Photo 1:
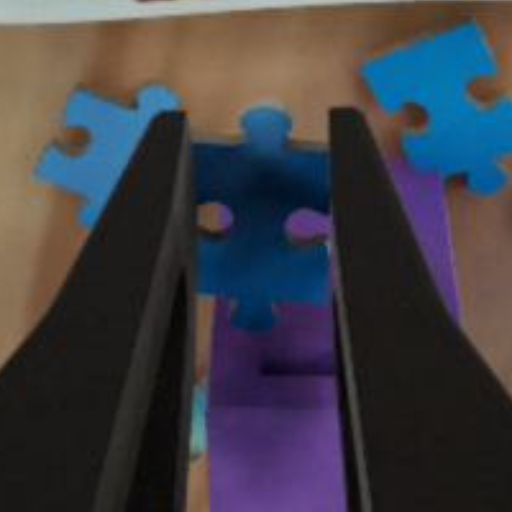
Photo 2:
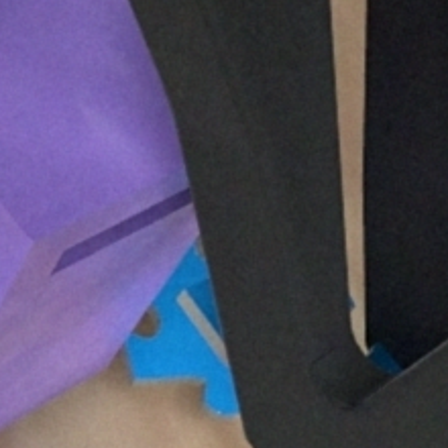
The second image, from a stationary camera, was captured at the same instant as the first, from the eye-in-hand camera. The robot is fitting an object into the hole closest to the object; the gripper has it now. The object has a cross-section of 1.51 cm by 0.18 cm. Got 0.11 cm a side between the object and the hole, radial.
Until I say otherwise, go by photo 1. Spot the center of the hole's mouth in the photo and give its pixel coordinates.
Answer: [339, 362]
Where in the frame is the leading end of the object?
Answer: [252, 326]
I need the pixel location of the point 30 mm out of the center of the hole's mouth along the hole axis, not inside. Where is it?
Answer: [343, 136]
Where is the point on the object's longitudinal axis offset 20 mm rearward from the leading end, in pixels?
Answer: [262, 182]
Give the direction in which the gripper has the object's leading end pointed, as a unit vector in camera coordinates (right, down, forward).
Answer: [-0.04, 0.86, 0.51]
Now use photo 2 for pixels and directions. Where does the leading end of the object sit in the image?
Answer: [210, 222]
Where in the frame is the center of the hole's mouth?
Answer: [133, 224]
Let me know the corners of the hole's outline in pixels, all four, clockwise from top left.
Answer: [64, 250], [213, 174], [195, 200], [48, 276]
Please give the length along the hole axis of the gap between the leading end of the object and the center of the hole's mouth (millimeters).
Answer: 2.0
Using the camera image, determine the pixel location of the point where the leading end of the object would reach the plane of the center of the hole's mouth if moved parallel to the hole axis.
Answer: [196, 205]
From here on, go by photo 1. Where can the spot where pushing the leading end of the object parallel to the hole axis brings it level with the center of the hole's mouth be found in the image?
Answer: [252, 340]
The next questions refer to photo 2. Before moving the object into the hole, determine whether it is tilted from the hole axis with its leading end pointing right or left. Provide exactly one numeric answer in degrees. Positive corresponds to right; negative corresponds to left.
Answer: 3
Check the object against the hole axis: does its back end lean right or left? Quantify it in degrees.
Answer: 3 deg left
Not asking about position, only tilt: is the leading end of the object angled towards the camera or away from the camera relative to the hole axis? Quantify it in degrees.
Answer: 3 deg away
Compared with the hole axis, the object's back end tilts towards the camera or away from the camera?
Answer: towards
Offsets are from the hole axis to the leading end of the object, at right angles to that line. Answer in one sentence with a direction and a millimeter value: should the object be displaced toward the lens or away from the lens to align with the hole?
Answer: It should be displaced 8.5 mm toward the lens.
